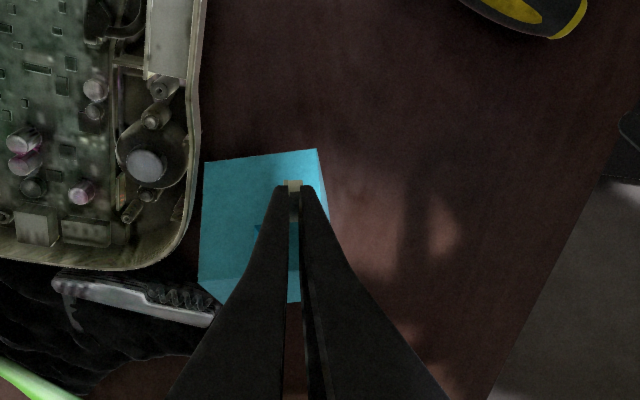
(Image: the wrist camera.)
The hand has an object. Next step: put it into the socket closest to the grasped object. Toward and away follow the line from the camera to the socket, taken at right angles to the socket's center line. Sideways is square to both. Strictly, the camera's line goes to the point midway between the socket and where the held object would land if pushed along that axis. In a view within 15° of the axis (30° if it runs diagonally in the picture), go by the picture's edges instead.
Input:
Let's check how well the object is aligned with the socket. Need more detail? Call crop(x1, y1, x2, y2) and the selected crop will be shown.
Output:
crop(210, 150, 370, 310)
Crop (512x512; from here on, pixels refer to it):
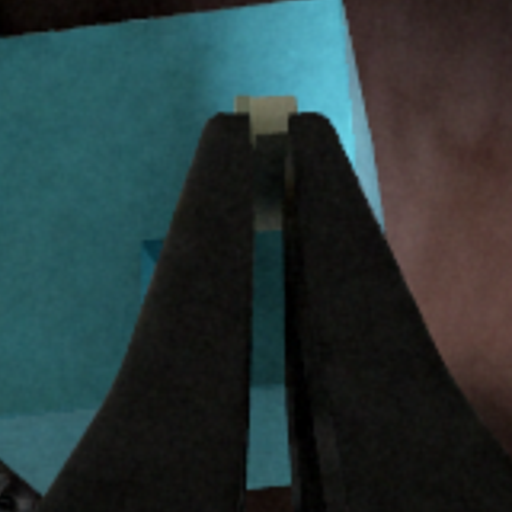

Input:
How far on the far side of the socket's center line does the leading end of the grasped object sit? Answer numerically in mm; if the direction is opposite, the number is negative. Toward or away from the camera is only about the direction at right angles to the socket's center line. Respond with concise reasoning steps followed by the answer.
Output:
Leading end at [262, 217], socket at [189, 275]
Gap along the axis ≈ 13.5 mm
Pushed straight in, it lands at [285, 276]
Its miss has a component of 41.9 px towards the camera
Scale that way ≈ 9.03 px/mm
Offset = 41.9 / 9.03 = 4.6 mm
Answer: -4.6

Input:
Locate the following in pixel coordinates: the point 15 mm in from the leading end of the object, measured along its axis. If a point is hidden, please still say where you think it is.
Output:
[267, 132]

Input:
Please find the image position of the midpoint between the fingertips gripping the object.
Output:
[266, 158]

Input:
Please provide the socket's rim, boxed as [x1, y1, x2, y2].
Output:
[141, 232, 239, 321]

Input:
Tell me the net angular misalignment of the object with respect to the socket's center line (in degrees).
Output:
11 deg
